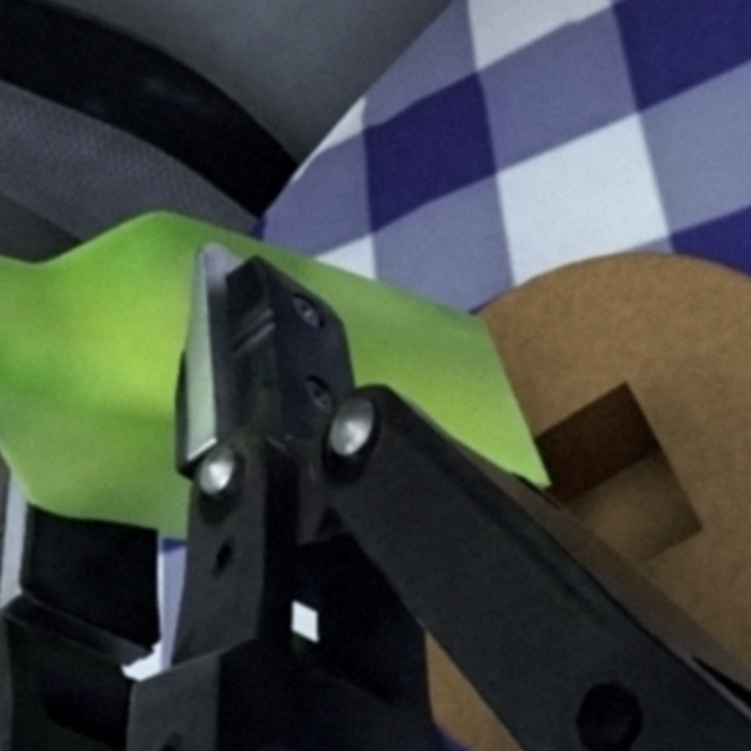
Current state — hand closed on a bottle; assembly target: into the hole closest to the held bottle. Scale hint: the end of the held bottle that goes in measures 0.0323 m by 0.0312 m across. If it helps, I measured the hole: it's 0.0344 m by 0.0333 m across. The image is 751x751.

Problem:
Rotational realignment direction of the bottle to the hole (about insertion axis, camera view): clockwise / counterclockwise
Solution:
counterclockwise
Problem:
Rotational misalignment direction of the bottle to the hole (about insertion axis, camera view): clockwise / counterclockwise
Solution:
clockwise
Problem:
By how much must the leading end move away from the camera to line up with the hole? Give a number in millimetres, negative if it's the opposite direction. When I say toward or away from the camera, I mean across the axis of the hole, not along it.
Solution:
-5
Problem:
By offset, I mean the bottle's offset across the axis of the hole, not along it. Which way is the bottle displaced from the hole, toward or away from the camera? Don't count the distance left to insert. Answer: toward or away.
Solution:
away
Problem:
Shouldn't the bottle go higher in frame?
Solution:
Yes
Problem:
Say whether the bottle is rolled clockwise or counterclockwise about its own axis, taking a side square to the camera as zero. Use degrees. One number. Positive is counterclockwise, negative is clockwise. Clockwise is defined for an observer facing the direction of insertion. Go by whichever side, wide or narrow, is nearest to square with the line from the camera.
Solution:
+34
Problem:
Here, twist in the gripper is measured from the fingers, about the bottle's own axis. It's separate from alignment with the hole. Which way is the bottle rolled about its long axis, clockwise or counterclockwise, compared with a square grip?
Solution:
clockwise
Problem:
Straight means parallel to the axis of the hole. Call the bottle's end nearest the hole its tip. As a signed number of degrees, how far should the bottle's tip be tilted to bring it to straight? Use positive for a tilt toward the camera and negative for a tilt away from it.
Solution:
+8°
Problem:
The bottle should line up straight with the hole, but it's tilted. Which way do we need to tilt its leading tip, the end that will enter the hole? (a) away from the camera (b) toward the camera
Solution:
b
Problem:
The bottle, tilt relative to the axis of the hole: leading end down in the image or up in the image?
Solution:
up
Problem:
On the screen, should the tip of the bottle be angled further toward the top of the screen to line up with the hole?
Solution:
No
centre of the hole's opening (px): (585, 497)
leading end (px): (447, 440)
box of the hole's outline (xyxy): [483, 380, 705, 619]
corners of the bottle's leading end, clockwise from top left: (355, 400), (488, 323), (554, 485), (407, 555)
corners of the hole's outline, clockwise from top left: (483, 468), (626, 380), (705, 530), (541, 619)
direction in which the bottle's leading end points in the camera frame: [0.70, 0.24, 0.67]
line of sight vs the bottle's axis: 33 degrees
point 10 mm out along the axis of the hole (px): (557, 480)
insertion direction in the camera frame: [0.70, 0.45, 0.56]
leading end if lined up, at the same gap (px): (478, 431)
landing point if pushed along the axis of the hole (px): (555, 503)
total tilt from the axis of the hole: 14 degrees
